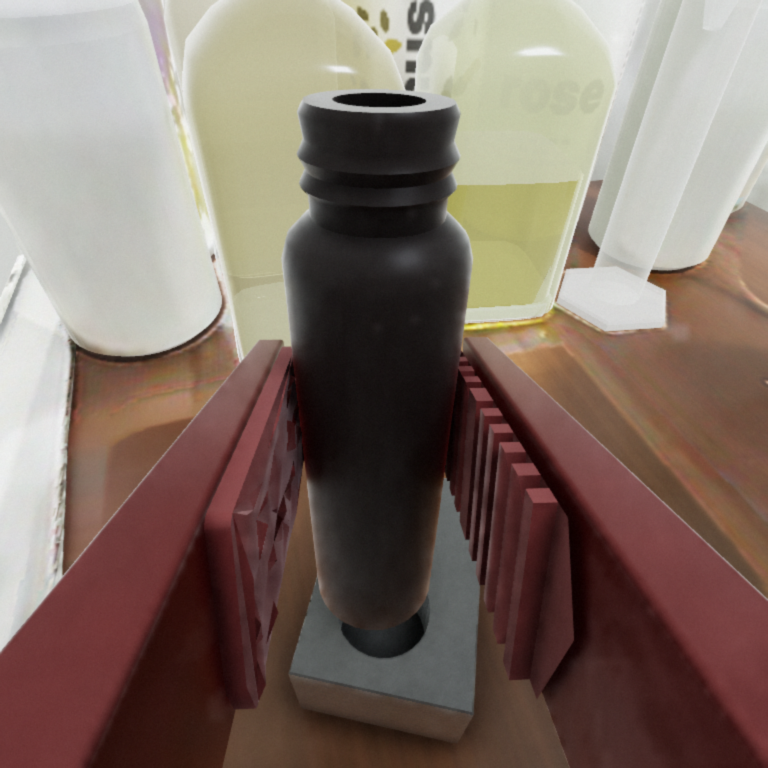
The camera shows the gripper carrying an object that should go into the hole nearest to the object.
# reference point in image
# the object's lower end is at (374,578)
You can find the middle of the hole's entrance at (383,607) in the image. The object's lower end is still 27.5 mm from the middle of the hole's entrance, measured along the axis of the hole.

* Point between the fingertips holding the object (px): (374,405)
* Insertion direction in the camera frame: [-0.02, 0.72, 0.70]
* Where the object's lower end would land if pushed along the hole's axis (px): (373,627)
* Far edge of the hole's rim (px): (384,562)
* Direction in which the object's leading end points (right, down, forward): [-0.02, 0.79, 0.61]
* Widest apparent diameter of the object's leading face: 111 px
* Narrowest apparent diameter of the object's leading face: 102 px
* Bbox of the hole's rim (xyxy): [337, 562, 430, 658]
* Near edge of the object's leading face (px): (372,634)
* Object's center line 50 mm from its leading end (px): (376,391)
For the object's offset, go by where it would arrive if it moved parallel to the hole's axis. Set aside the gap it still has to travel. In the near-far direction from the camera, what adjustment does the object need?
Move it farther from the camera.
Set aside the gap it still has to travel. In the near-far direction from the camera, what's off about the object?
It's too near the camera.
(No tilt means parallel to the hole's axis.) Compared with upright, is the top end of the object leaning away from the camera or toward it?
away
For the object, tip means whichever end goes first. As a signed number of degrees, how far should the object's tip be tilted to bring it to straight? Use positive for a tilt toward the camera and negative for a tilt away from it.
-7°
